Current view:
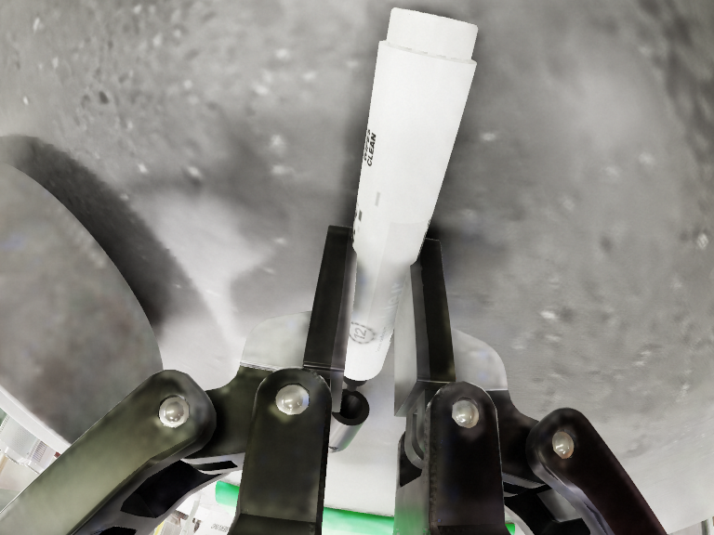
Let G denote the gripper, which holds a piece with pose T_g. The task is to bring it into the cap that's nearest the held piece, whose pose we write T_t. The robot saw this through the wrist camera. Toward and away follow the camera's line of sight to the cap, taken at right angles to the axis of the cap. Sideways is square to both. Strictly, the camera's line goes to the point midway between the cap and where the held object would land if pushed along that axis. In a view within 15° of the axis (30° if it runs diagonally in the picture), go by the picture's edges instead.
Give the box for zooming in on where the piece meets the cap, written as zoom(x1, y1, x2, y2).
zoom(300, 340, 420, 460)
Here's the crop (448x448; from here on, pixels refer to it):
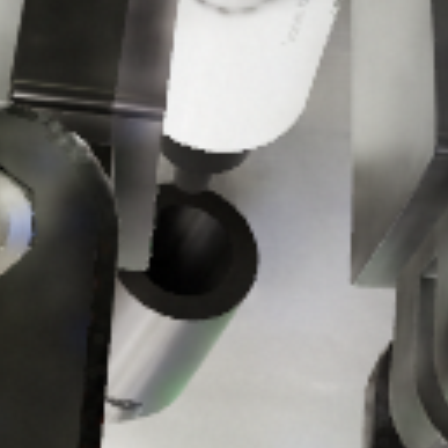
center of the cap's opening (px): (184, 250)
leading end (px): (190, 184)
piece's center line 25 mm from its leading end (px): (224, 45)
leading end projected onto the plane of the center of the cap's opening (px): (164, 228)

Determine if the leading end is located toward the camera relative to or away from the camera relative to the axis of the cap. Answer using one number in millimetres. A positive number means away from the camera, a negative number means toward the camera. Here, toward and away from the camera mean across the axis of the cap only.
1

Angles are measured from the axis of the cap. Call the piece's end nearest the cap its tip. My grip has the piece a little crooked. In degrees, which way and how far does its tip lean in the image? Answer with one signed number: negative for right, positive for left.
-7°

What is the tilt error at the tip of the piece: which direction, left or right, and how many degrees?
Right, 7°
